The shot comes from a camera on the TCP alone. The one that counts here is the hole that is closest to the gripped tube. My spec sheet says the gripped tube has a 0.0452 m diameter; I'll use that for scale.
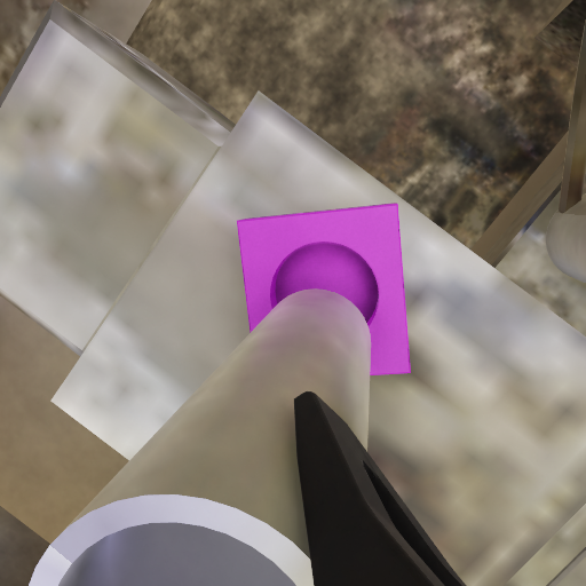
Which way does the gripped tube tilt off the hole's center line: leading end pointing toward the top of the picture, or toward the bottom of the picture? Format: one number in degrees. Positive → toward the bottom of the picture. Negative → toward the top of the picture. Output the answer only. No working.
+0.4

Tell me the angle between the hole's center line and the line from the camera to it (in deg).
11.1 deg

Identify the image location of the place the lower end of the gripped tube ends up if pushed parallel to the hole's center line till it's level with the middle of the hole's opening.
(317, 337)

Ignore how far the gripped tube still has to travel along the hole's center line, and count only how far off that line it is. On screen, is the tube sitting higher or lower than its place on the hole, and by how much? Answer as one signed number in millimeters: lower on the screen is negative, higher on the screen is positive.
-18.2 mm

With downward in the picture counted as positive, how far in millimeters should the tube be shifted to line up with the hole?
-18.2 mm

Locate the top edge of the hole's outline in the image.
(324, 241)

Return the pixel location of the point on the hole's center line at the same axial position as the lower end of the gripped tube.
(321, 299)

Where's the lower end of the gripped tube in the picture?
(315, 342)

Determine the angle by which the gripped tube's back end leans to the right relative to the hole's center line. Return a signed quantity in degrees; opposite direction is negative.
-0.4

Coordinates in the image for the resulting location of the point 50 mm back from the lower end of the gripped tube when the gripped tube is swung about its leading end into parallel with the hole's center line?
(301, 381)

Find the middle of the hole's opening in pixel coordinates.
(323, 296)
